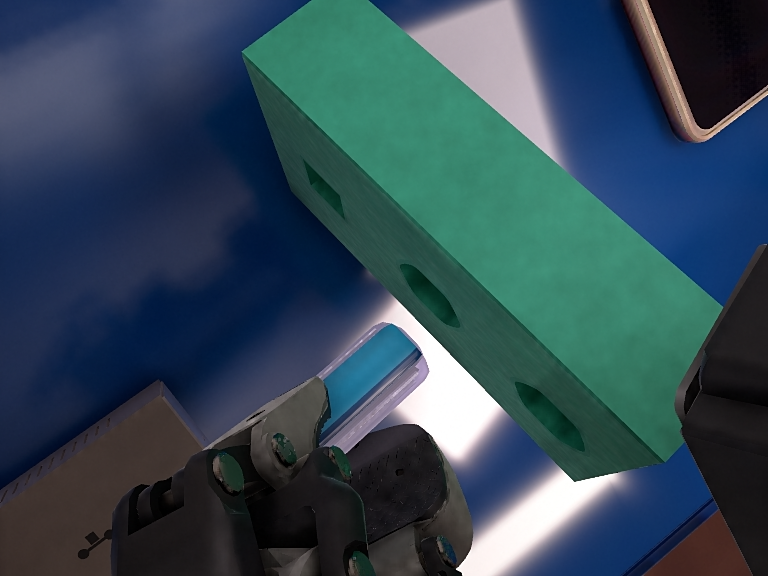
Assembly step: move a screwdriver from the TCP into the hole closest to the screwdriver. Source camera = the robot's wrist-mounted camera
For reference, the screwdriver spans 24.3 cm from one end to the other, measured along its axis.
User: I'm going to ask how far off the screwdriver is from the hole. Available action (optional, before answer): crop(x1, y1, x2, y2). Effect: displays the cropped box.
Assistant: crop(260, 210, 500, 450)
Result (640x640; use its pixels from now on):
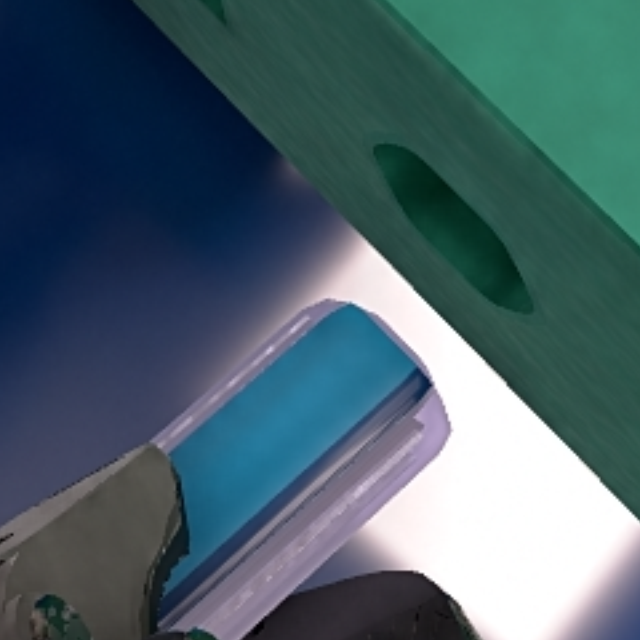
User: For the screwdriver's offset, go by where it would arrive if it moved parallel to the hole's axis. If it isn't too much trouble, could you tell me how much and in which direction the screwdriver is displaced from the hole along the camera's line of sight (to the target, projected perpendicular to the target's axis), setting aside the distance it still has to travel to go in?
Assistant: 10 mm toward the camera
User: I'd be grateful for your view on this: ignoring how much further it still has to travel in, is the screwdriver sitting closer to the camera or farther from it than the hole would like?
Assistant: closer
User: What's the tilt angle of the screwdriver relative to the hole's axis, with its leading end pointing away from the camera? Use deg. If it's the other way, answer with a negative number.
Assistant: 4
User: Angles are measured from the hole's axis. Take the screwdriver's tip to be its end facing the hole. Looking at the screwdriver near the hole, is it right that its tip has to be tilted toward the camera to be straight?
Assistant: Yes
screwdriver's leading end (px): [400, 354]
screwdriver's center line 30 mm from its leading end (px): [204, 529]
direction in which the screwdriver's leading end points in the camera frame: [0.73, -0.63, 0.27]
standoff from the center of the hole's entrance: 17 mm
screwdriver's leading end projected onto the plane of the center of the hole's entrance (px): [505, 259]
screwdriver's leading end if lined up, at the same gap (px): [350, 319]
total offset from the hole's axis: 12 mm
